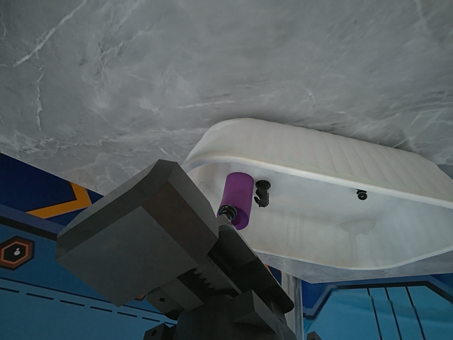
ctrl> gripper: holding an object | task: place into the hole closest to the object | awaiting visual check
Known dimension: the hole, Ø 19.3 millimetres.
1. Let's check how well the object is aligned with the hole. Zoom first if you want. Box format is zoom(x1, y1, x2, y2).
zoom(180, 150, 280, 250)
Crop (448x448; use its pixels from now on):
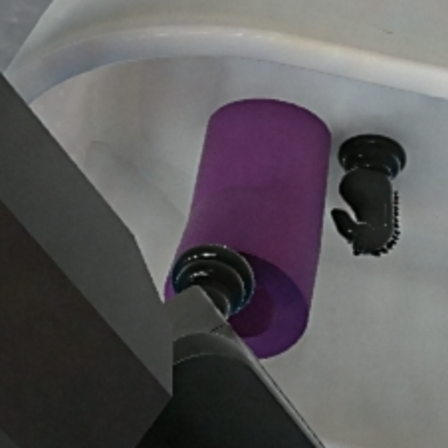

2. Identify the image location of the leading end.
[213, 275]

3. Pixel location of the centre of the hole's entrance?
[234, 307]

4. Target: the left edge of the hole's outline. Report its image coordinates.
[195, 295]

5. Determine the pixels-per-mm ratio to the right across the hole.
4.3

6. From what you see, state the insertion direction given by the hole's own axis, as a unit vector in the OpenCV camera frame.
[0.21, -0.50, 0.84]

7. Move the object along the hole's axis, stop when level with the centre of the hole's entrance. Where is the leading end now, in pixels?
[218, 260]

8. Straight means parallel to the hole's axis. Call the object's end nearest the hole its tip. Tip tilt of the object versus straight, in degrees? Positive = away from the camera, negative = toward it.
+3°

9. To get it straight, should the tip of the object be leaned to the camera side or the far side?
Lean it 3° to the camera side.

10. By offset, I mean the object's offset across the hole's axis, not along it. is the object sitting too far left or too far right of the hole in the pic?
too far left

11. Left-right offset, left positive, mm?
7 mm

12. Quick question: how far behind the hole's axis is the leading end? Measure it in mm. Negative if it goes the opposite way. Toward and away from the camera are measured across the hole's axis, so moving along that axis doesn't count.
-12

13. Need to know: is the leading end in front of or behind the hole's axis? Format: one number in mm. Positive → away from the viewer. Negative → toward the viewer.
-12

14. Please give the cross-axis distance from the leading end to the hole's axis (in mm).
14
